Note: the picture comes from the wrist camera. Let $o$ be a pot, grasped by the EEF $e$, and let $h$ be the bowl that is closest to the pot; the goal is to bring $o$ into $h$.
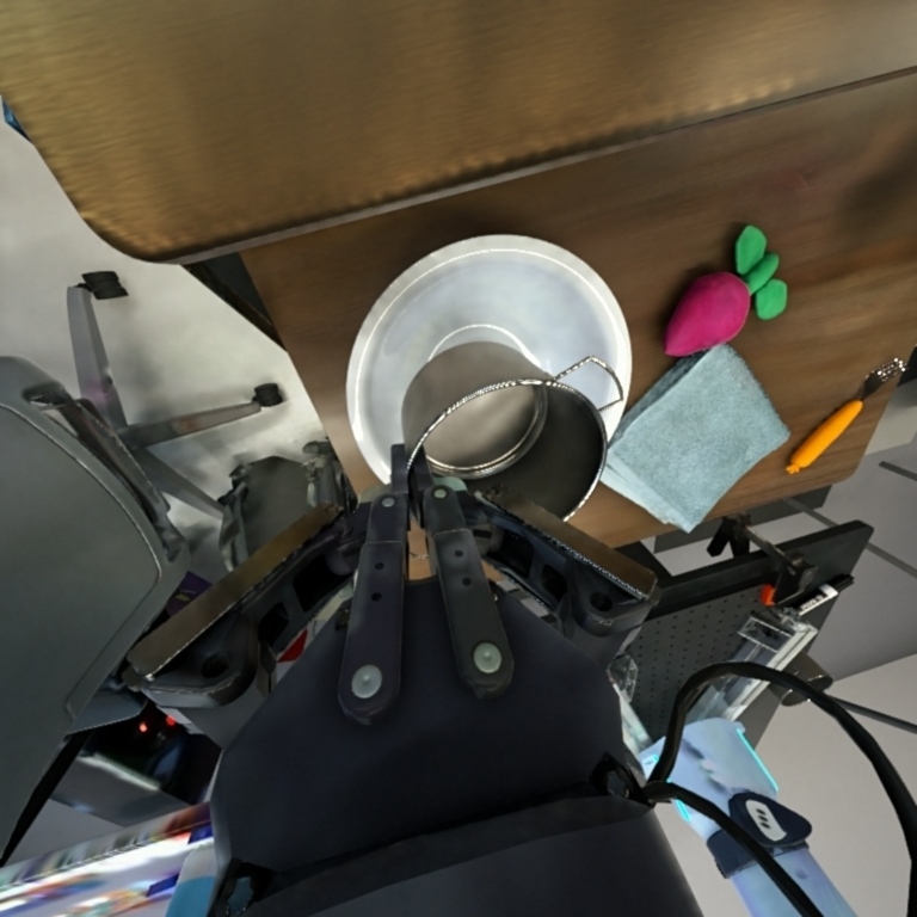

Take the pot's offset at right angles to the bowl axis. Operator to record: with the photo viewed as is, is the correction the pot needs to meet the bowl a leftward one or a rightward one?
Rightward
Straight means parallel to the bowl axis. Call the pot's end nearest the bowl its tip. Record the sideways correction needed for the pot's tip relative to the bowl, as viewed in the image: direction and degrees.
Right, 3°
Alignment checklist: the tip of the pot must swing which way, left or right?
right
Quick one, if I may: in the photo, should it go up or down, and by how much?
Down, 8.9 mm
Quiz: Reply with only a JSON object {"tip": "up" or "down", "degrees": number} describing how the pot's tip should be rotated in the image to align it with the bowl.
{"tip": "down", "degrees": 5}
